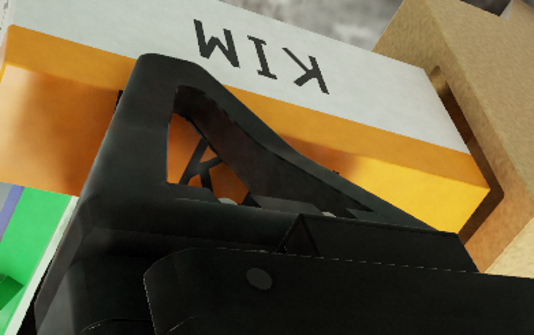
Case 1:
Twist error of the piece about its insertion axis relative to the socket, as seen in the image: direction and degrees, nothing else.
counterclockwise 2°

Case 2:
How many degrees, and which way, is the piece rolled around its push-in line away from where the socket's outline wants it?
2° counterclockwise.

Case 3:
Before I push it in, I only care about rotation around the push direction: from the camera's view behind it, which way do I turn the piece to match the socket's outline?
Clockwise

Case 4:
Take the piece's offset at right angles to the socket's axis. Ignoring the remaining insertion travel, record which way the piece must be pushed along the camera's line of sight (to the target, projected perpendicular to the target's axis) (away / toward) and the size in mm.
Toward, 2 mm

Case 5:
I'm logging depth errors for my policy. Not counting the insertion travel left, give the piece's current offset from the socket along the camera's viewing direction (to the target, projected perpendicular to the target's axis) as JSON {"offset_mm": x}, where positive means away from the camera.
{"offset_mm": 2}
